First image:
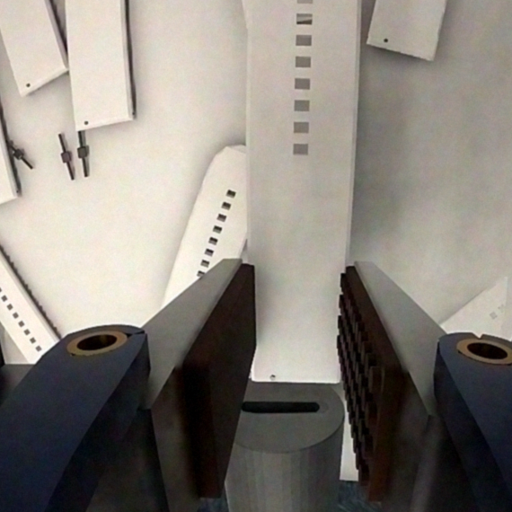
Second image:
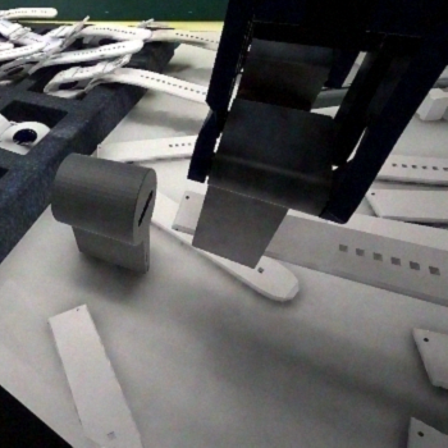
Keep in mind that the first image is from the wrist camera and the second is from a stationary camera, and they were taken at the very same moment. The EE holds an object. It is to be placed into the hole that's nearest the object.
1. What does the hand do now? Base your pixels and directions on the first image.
Shift the object 4.3 mm to the left and 9.9 mm further from the camera. Then slide it straight in.
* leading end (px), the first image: (295, 380)
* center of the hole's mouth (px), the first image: (279, 407)
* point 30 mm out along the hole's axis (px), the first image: (277, 311)
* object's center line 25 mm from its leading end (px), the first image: (297, 285)
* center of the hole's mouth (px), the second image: (145, 207)
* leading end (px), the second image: (178, 209)
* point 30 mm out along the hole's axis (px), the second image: (215, 224)
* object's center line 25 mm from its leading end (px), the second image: (244, 225)
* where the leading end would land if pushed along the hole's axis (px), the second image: (142, 200)
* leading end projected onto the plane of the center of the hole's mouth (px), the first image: (295, 429)
